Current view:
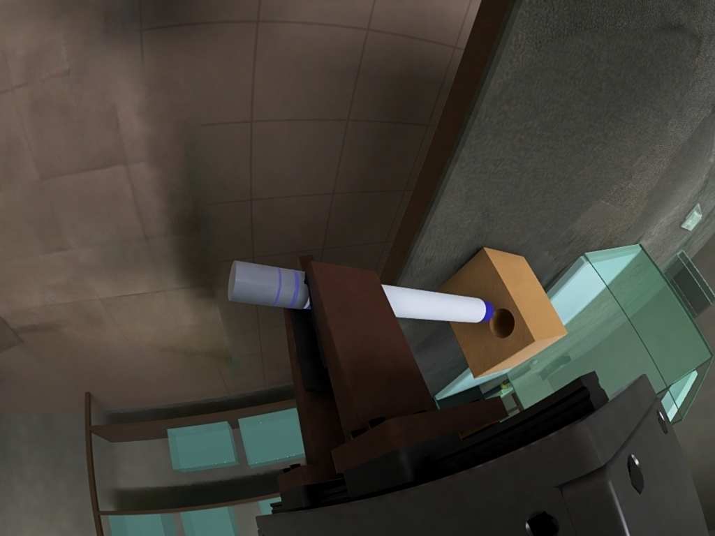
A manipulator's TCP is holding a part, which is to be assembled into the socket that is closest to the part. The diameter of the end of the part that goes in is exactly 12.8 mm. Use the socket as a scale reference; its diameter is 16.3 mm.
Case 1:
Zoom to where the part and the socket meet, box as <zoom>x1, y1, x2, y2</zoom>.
<zoom>400, 220, 540, 360</zoom>
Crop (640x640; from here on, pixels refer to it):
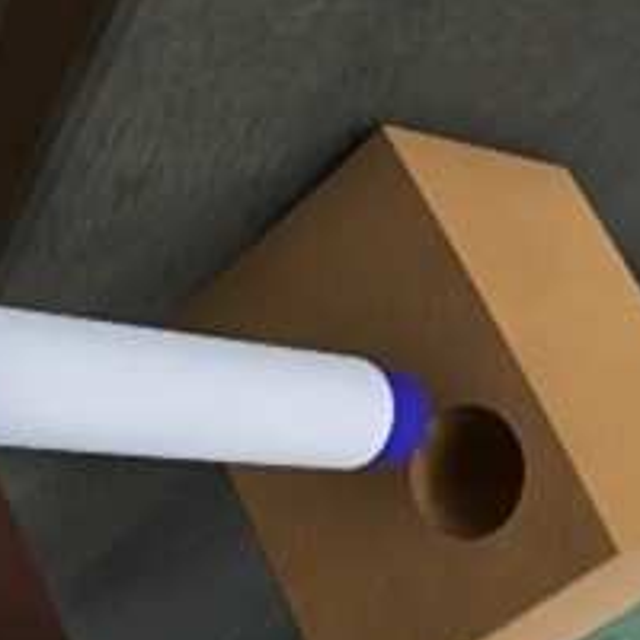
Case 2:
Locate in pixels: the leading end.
x=392, y=417
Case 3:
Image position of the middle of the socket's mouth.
x=466, y=472
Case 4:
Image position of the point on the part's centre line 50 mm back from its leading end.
x=77, y=382
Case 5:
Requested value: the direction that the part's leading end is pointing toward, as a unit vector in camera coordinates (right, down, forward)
[0.86, 0.15, 0.50]
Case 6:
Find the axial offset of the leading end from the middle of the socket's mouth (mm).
7.8 mm
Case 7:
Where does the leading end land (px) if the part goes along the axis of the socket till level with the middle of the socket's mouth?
x=426, y=416
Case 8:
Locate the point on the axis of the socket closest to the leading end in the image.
x=433, y=475
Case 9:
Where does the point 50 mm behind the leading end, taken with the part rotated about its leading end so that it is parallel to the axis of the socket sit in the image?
x=103, y=423
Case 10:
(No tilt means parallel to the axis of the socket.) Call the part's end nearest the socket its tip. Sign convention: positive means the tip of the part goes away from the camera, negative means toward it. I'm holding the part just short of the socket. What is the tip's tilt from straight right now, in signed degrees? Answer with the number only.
-4
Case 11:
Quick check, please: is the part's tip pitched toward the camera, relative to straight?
Yes
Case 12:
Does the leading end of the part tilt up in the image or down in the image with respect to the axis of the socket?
down
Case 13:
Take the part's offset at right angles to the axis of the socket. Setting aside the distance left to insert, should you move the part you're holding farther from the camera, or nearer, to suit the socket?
Nearer
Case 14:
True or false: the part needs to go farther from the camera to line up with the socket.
False
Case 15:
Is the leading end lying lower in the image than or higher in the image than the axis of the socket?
higher
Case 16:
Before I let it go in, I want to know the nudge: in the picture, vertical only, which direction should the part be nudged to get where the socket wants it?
Down
